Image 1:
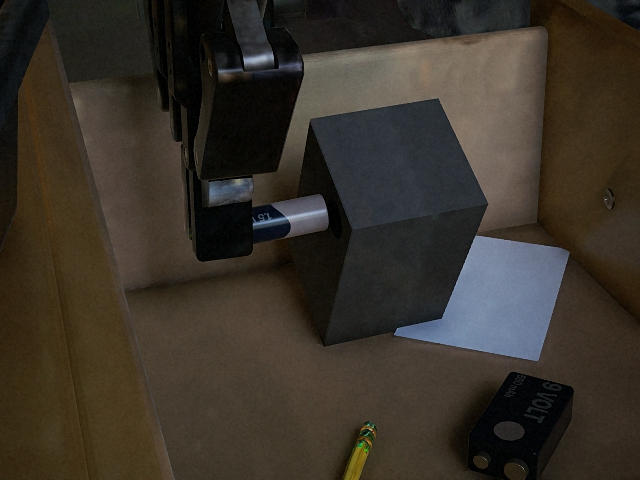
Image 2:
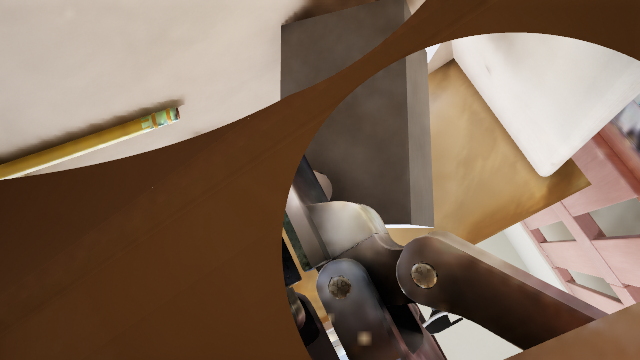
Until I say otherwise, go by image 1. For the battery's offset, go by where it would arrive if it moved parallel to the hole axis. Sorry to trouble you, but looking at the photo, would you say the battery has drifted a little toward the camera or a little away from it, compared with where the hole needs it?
away
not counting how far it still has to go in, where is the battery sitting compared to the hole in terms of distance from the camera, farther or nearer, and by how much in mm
farther, 1 mm
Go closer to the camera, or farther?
Closer.
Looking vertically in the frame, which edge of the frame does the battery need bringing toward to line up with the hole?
The bottom edge
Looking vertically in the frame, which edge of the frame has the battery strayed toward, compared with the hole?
The top edge
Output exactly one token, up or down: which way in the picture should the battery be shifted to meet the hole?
down
